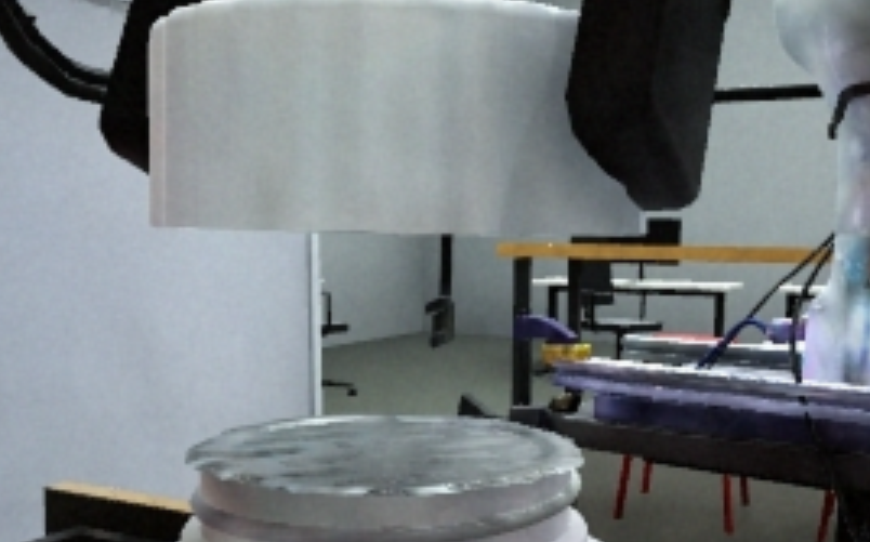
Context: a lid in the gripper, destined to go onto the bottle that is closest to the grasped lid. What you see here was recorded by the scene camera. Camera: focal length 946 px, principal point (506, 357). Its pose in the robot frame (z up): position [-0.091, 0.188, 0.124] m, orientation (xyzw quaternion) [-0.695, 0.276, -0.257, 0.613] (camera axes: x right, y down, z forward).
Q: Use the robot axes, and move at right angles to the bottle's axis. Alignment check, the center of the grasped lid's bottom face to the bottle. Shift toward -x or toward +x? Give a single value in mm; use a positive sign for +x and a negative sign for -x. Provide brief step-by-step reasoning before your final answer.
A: Move to the right ≈ -1.4 mm, along [0.79, -0.61, 0.00]
Move away from the viewer ≈ -4.9 mm, along [0.61, 0.79, 0.00]
x: -1.4 × 0.79 + -4.9 × 0.61 = -4.1 mm
So: -4.1
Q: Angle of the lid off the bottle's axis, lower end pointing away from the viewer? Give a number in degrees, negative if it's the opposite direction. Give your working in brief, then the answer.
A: If it were straight, the lid would be seen about 91° from end-on
It's seen about 89° from end-on
Its tail end leans 91 - 89 = 2° toward the viewer, so its lower end points away from the viewer
So: 2
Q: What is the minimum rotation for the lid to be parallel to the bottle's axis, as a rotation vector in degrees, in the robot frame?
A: [-1, 1, 0]
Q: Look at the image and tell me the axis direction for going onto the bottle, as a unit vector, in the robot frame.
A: [0.00, 0.00, -1.00]
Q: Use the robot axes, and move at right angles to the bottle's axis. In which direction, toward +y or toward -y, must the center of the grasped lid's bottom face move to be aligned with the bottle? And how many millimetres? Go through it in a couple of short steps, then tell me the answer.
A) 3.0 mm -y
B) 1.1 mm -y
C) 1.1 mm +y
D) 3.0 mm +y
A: Move to the right ≈ -1.4 mm, along [0.79, -0.61, 0.00]
Move away from the viewer ≈ -4.9 mm, along [0.61, 0.79, 0.00]
y: -1.4 × -0.61 + -4.9 × 0.79 = -3.0 mm
So: A
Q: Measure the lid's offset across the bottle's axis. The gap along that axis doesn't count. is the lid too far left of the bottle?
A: no
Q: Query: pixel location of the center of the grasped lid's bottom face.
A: (404, 230)
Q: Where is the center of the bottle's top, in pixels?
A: (390, 441)
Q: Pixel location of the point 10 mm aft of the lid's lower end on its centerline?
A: (404, 135)
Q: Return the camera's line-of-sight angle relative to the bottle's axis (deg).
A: 78
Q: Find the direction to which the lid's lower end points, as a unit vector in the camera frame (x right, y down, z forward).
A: [-0.02, 0.99, 0.14]
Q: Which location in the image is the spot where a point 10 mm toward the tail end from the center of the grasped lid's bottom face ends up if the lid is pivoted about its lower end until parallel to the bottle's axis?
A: (405, 135)
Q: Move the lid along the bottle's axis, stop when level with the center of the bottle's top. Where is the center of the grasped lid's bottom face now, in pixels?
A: (403, 431)
